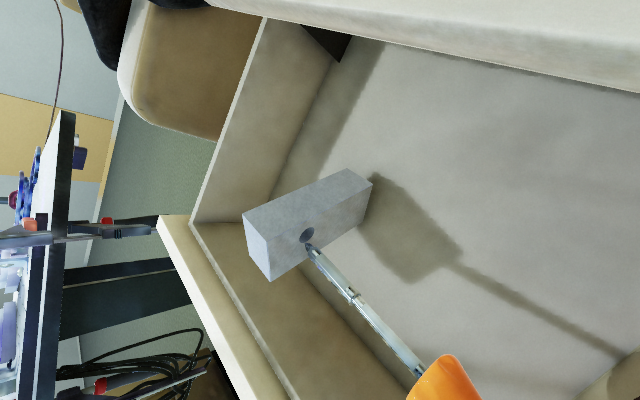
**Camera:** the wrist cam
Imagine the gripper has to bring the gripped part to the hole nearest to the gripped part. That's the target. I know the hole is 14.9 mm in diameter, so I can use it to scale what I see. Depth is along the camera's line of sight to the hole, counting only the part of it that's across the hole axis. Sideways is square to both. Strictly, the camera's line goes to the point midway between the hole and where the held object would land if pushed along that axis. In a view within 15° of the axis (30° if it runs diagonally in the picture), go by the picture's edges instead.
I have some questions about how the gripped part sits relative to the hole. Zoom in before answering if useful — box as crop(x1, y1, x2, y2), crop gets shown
crop(270, 180, 370, 280)
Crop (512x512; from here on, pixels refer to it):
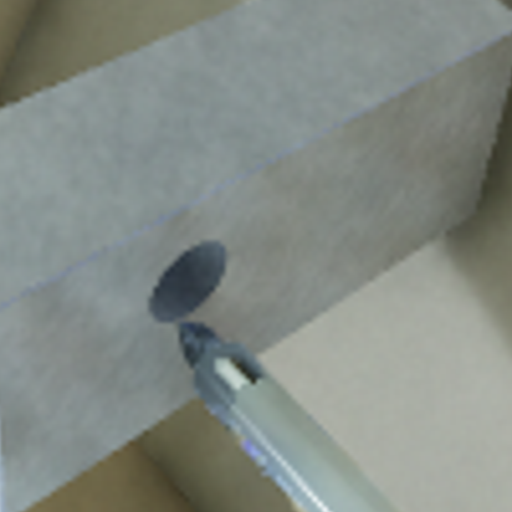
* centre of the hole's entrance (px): (189, 282)
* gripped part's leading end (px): (179, 323)
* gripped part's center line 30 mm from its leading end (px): (296, 454)
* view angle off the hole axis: 60 degrees
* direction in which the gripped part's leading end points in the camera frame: [-0.55, -0.43, 0.72]
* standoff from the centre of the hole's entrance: 2.6 mm
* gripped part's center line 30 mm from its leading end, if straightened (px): (319, 462)
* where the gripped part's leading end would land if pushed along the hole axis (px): (168, 312)
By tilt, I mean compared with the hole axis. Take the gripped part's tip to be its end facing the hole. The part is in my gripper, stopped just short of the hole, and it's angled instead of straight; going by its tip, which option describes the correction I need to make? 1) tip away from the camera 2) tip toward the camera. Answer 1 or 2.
2
